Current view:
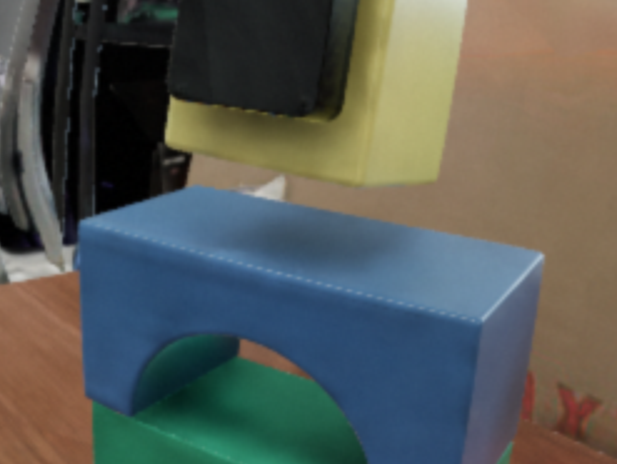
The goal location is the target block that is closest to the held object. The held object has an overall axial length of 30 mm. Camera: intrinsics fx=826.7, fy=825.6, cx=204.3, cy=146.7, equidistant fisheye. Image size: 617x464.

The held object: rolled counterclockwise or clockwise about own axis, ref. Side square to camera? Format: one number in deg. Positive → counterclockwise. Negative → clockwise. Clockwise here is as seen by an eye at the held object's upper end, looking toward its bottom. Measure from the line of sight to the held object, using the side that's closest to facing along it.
-26.7
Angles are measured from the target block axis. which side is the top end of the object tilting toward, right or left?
right
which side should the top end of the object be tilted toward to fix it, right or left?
left
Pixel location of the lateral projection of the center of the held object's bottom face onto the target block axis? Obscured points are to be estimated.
[309, 167]
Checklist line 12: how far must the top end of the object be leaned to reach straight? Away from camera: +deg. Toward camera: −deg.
-7.5°
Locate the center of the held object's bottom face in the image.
[306, 167]
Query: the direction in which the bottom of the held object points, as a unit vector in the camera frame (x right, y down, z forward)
[-0.15, 0.98, 0.08]
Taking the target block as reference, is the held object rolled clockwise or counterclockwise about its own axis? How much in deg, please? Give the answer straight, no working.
1.4° counterclockwise
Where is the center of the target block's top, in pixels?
[306, 236]
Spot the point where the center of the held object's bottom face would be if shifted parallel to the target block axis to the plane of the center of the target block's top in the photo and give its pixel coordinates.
[303, 235]
